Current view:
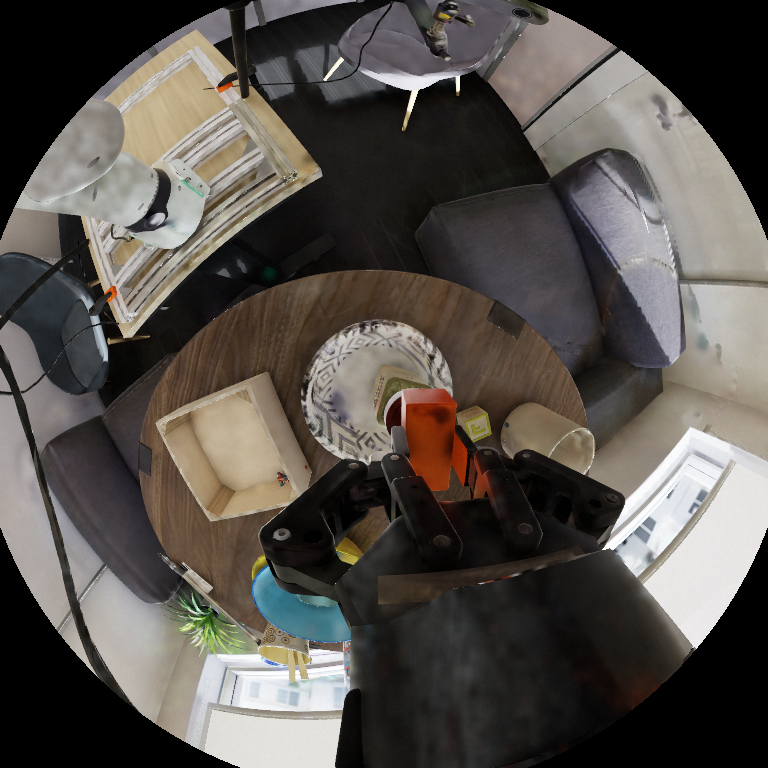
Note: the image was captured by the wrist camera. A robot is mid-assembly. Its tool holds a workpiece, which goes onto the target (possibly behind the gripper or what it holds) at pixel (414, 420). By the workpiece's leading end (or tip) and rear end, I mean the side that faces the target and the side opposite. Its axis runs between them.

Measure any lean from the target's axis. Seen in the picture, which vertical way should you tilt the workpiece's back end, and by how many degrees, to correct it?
Up, 3°
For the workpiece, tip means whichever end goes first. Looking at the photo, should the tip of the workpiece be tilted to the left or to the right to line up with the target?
To the left.
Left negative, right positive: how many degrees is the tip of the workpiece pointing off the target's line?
5°
